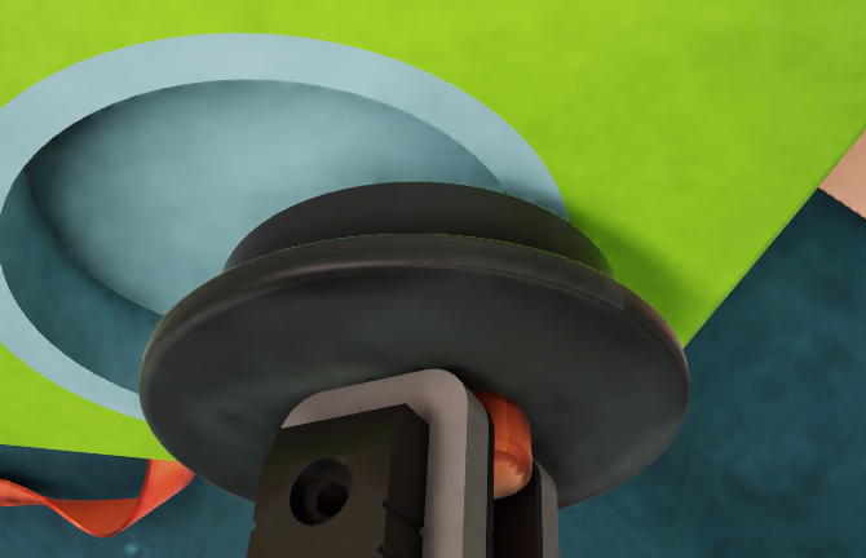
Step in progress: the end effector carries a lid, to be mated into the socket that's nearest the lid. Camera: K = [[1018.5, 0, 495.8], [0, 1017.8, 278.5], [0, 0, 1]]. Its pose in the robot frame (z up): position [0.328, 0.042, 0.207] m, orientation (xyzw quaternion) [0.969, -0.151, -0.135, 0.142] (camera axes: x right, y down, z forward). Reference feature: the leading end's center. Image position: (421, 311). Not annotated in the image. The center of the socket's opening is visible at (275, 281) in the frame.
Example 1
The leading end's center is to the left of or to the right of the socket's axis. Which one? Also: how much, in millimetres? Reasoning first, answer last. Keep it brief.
Leading end at (421, 311), socket at (275, 281)
Gap along the axis ≈ 4.4 mm
Pushed straight in, it lands at (419, 284)
Its miss has a component of 144.5 px to the right
Scale that way ≈ 8.06 px/mm
Offset = 144.5 / 8.06 = 17.9 mm
Final answer: Right, 17.9 mm
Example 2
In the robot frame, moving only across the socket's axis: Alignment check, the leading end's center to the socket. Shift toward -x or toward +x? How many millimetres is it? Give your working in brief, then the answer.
Move to the right ≈ -17.9 mm, along [0.86, -0.36, -0.35]
Move away from the viewer ≈ -0.6 mm, along [-0.49, -0.73, -0.47]
x: -17.9 × 0.86 + -0.6 × -0.49 = -15.1 mm
Final answer: -x, 15.1 mm
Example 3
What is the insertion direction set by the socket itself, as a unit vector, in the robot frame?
[-0.09, 0.58, -0.81]
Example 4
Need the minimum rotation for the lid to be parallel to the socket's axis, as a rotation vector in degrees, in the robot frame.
[-2, 4, 3]
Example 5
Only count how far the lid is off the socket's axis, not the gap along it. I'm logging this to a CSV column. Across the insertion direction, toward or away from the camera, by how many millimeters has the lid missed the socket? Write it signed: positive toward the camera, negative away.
-0.6
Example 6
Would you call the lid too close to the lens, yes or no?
No
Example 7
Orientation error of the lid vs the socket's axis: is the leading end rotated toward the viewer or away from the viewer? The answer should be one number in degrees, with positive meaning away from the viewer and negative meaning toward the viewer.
-4
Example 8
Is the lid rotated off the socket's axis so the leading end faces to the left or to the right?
Right
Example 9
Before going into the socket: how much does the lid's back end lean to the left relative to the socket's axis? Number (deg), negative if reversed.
3
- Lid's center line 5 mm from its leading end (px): (420, 345)
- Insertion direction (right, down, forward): [-0.09, -0.76, 0.64]
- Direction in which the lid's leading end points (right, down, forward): [-0.03, -0.81, 0.59]
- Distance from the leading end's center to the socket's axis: 17.9 mm
